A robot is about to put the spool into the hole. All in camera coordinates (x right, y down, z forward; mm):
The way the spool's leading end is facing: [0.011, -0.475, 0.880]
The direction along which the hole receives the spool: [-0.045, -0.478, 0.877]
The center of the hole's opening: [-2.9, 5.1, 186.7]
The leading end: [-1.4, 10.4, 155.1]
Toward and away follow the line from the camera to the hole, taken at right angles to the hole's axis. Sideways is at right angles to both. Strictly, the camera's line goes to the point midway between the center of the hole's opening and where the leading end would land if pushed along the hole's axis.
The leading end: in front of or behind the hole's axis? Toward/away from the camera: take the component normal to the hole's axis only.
in front
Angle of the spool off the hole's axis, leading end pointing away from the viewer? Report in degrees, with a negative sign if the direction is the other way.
0
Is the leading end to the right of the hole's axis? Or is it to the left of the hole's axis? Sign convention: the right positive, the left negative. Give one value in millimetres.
0.6
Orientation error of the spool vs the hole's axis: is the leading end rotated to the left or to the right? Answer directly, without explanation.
right
